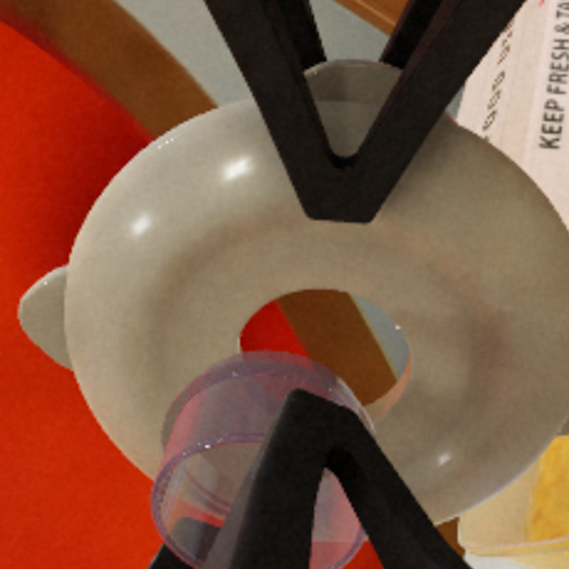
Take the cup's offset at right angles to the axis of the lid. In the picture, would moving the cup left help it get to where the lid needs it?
No

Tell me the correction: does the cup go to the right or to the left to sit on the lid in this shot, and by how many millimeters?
To the right, 9.9 millimeters

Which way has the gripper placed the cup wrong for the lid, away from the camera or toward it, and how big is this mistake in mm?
Toward the camera, 4.1 mm.

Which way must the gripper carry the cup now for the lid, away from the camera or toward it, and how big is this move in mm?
Away from the camera, 4.1 mm.
